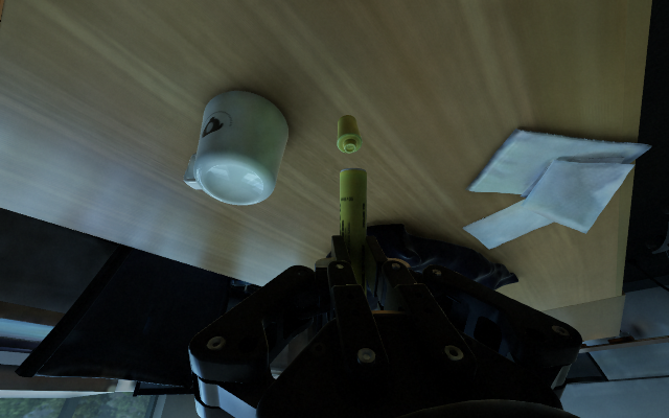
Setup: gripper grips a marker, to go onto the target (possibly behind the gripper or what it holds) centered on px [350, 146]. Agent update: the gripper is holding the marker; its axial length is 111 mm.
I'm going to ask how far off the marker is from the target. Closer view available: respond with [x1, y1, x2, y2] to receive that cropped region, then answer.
[280, 100, 390, 210]
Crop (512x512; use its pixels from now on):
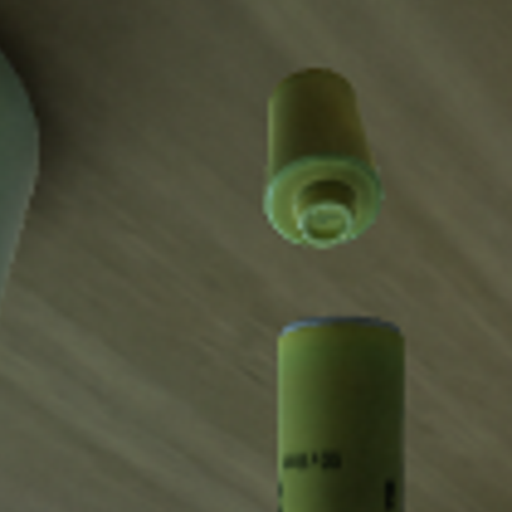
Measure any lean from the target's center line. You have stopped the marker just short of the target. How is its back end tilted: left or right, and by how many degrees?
Left, 7.2°
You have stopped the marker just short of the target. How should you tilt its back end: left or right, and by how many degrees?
Right, 7.2°
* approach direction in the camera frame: [-0.05, -0.80, 0.60]
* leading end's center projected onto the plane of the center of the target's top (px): [326, 219]
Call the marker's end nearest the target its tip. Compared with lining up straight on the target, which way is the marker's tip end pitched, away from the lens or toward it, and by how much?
Toward the lens, 28.4°
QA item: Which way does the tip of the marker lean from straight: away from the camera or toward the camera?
The tip leans 28.4° toward the camera.
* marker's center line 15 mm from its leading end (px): [340, 433]
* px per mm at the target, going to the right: 6.4
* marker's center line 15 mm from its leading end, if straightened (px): [350, 410]
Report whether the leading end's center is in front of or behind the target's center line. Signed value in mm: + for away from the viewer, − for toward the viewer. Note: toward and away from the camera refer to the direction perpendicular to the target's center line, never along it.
0
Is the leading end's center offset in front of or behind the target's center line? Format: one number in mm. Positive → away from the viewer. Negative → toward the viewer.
0
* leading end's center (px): [340, 331]
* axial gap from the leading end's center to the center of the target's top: 24 mm
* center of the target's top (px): [326, 216]
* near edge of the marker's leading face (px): [334, 313]
